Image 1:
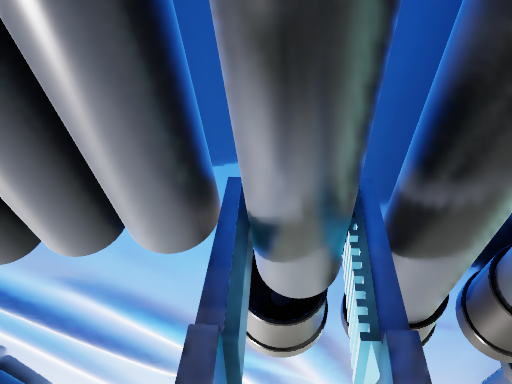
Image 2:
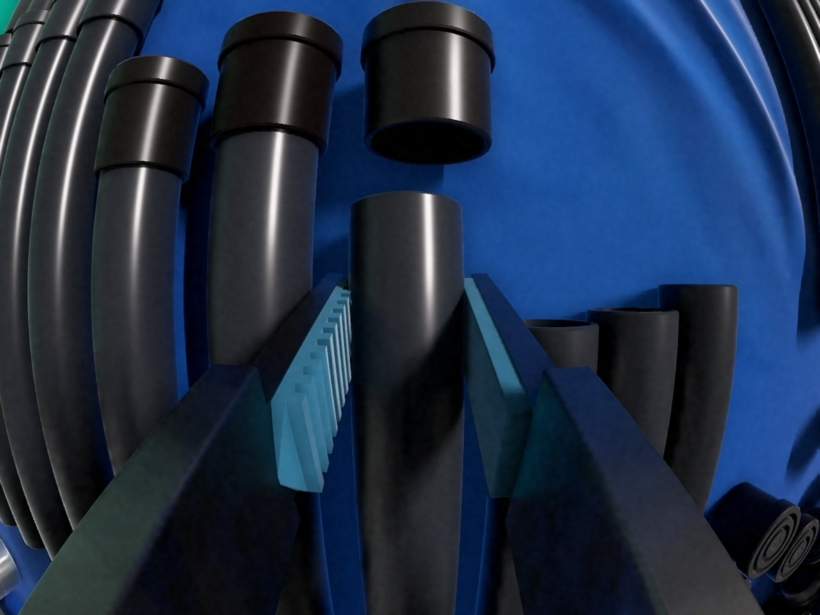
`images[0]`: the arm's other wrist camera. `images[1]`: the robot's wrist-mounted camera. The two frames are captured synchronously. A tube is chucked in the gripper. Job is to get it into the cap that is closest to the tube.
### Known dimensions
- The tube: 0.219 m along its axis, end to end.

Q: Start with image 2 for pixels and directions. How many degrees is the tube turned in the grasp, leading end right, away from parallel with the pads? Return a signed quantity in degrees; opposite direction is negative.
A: -1
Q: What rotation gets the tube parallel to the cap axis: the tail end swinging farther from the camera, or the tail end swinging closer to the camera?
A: farther
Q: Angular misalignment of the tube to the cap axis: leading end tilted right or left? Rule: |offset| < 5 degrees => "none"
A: none
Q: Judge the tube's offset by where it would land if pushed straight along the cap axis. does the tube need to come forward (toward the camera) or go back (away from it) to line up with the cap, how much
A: forward, 2 mm
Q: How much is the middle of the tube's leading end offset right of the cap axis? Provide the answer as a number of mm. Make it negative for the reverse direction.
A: -5
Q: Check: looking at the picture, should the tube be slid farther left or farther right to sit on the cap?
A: Farther right
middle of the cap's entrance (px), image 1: [282, 280]
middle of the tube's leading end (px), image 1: [298, 257]
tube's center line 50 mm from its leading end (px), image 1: [300, 177]
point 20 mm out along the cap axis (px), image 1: [283, 254]
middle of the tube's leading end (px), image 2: [405, 208]
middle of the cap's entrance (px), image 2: [427, 145]
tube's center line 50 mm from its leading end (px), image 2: [407, 432]
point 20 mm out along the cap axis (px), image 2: [426, 231]
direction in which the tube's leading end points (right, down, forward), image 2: [-0.01, -1.00, 0.02]
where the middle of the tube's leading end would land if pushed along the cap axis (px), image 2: [407, 148]
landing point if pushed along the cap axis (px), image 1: [296, 276]
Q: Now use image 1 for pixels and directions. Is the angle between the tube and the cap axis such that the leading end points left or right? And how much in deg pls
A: right, 1 degree
